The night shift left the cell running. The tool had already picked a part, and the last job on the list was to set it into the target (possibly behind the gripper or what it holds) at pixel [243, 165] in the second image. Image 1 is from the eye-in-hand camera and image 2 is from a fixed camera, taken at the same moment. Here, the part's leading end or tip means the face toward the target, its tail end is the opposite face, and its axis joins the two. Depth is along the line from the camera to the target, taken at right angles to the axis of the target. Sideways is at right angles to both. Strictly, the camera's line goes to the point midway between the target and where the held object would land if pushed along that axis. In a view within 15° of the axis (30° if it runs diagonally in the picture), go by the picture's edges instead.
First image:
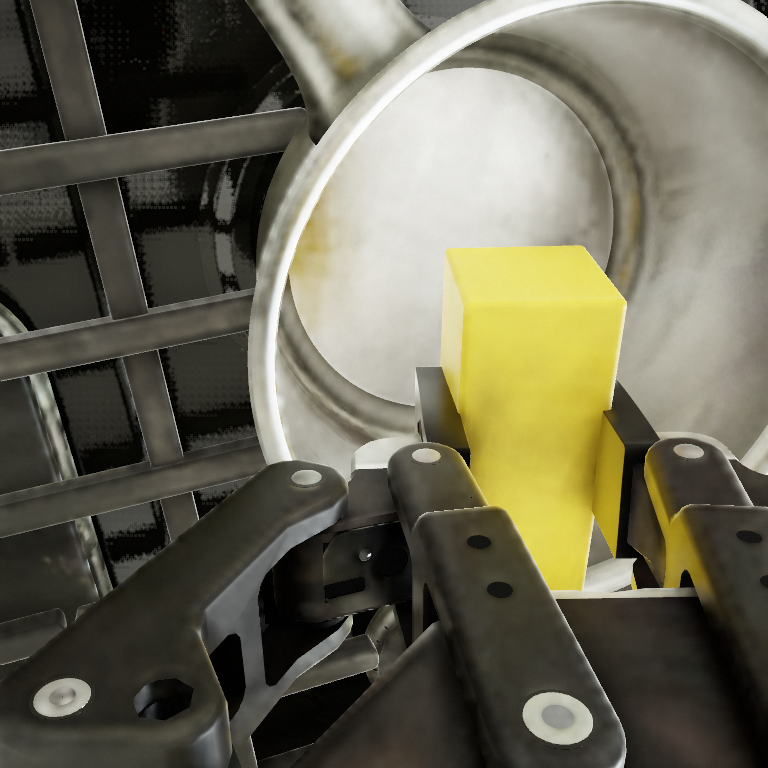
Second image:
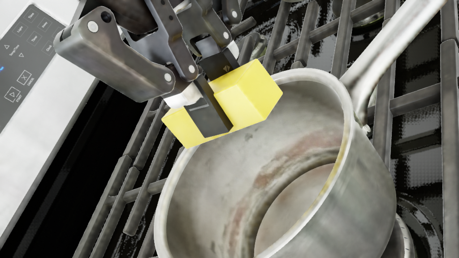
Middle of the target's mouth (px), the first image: (582, 340)
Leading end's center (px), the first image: (500, 416)
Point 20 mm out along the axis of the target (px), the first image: (629, 376)
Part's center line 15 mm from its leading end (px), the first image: (514, 455)
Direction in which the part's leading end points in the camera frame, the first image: [-0.06, -0.48, 0.87]
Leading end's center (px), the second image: (232, 123)
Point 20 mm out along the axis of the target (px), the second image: (221, 146)
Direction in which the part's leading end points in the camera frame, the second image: [0.60, 0.74, 0.29]
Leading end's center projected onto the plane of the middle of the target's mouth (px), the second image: (245, 135)
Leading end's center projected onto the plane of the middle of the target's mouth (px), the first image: (476, 390)
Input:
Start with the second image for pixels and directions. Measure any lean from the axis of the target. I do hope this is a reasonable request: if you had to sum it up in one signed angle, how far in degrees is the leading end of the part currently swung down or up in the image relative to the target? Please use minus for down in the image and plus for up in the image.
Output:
-9.3°
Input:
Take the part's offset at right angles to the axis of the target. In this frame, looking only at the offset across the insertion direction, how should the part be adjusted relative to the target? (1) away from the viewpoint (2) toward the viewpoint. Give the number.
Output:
2
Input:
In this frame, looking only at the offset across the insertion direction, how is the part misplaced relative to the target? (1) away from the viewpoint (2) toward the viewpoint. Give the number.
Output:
1
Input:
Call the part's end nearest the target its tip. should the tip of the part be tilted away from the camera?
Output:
yes
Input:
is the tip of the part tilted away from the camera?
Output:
no
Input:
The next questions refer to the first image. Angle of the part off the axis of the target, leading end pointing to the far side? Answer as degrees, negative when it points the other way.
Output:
7.9
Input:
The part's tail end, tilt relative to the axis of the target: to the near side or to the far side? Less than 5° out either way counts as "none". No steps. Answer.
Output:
Near side
